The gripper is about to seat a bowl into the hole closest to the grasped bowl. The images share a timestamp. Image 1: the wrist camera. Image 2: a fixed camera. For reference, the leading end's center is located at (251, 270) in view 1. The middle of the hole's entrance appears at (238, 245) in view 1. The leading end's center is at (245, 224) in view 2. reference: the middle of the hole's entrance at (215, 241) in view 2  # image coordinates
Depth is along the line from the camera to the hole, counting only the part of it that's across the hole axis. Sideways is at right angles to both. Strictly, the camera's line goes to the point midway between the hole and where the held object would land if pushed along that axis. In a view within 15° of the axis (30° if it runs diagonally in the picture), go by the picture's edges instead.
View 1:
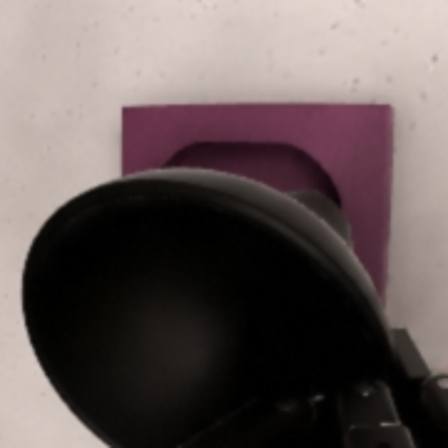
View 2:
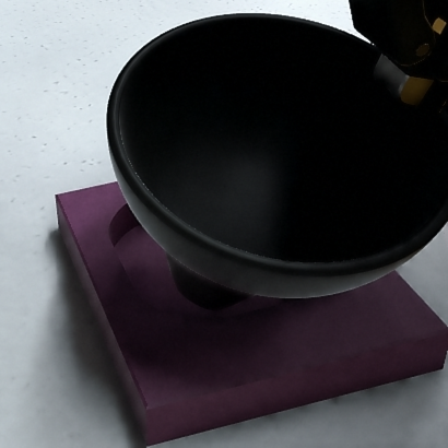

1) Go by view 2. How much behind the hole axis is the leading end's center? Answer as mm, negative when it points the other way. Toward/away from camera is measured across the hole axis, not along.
-2.3
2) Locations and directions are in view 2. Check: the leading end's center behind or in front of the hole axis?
in front
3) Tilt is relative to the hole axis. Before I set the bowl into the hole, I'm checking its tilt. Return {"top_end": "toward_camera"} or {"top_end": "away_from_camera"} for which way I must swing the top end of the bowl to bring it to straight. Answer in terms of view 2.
{"top_end": "away_from_camera"}
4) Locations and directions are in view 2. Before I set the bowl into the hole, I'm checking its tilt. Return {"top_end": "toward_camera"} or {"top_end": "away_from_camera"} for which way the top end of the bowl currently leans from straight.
{"top_end": "toward_camera"}
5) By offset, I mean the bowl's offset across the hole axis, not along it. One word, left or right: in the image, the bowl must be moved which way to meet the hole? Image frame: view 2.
left
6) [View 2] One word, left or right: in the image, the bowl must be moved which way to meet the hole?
left
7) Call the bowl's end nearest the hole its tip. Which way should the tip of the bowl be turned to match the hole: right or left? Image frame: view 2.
Right
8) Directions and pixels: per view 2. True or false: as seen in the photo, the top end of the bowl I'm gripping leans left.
False
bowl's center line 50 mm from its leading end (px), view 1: (202, 350)
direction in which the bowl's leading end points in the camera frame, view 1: [0.25, -0.43, 0.87]
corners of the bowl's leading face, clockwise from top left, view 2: (136, 167), (297, 146), (368, 289), (184, 317)
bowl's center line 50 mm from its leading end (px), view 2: (271, 146)
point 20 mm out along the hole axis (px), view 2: (216, 204)
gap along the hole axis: 12.0 mm
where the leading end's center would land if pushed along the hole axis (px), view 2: (244, 247)
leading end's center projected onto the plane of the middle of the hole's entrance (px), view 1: (261, 264)
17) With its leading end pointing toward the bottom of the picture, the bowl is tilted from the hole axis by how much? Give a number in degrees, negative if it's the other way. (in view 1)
-16
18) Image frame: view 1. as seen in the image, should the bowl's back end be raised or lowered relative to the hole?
it should be raised.
